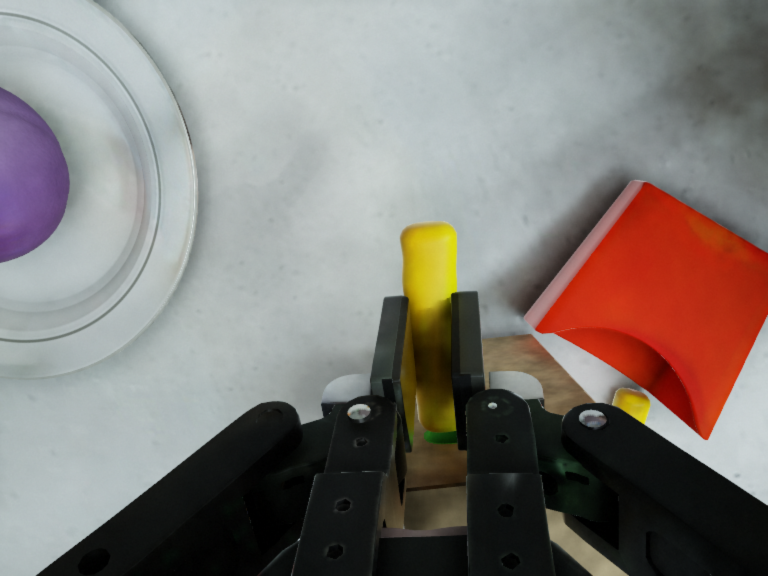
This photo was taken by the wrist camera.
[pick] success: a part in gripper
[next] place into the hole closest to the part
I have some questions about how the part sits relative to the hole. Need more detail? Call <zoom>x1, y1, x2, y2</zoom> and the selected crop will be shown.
<zoom>290, 250, 550, 510</zoom>
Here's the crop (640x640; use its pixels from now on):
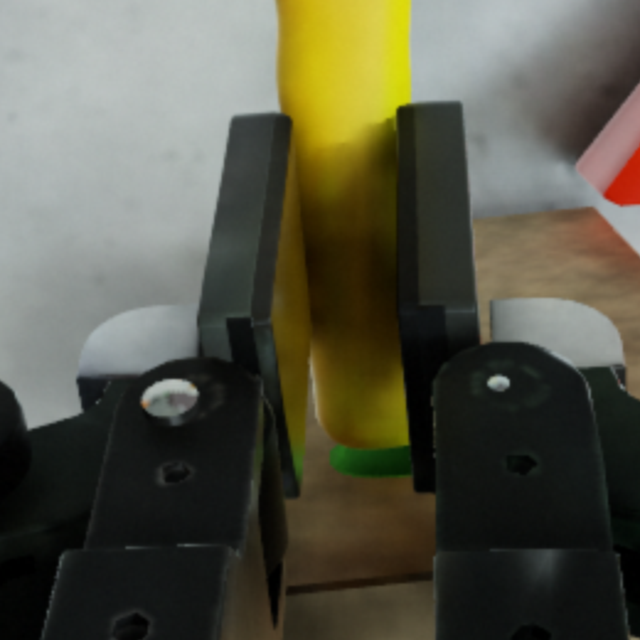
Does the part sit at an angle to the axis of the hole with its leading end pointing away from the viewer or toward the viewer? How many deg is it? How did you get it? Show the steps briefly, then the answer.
Leading end at [382, 435]
30 mm back along its center line: [358, 166]
If it were straight, that would be at [356, 162]
The difference has a component of 3.2 px toward the viewer
At about 2.13 px/mm, that's 3.2 / 2.13 = 1.5 mm
Its rear end leans asin(1.5 / 30) = 3° that way, so its leading end points away from the viewer
Answer: Away, 3°
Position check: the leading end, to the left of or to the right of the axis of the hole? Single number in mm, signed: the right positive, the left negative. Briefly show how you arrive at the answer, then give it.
Leading end at [382, 435], hole at [405, 452]
Gap along the axis ≈ 2.3 mm
Pushed straight in, it lands at [384, 455]
Its miss has a component of 21.1 px to the left
Scale that way ≈ 9.35 px/mm
Offset = 21.1 / 9.35 = 2.3 mm
Answer: -2.3
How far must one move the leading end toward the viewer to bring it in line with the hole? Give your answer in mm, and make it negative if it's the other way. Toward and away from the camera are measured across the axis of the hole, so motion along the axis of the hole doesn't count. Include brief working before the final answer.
Leading end at [382, 435], hole at [405, 452]
Gap along the axis ≈ 2.3 mm
Pushed straight in, it lands at [384, 455]
Its miss has a component of 2.0 px toward the viewer
Scale that way ≈ 3.64 px/mm
Offset = 2.0 / 3.64 = 0.5 mm
Answer: -0.5
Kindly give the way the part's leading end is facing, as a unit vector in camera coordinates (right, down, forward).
[0.10, 0.97, 0.22]
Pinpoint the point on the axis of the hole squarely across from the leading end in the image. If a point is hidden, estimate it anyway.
[403, 431]
